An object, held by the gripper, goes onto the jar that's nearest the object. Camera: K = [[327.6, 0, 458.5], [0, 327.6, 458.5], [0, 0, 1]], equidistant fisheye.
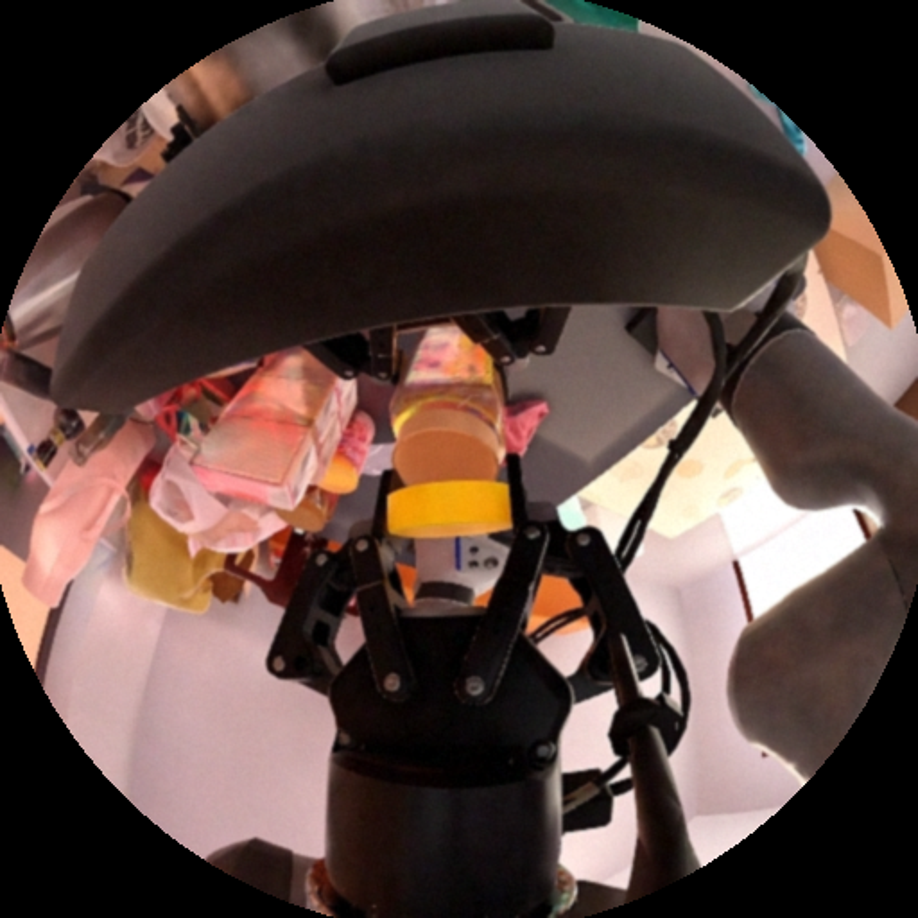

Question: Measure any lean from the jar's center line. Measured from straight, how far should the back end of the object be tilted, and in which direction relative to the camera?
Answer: 23°, toward the camera
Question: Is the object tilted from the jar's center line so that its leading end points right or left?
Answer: left
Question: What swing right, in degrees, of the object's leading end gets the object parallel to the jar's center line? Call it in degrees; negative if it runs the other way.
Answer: +10
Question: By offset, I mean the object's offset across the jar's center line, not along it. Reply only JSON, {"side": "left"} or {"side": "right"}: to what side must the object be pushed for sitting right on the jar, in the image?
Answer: {"side": "left"}
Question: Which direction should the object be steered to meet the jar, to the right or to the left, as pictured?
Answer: It should be steered to the left.
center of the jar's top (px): [444, 468]
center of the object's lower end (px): [451, 497]
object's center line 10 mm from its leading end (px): [453, 518]
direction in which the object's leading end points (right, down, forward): [-0.07, -0.95, 0.31]
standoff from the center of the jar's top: 17.4 mm
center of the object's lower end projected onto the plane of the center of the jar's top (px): [454, 468]
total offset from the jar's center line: 4.9 mm
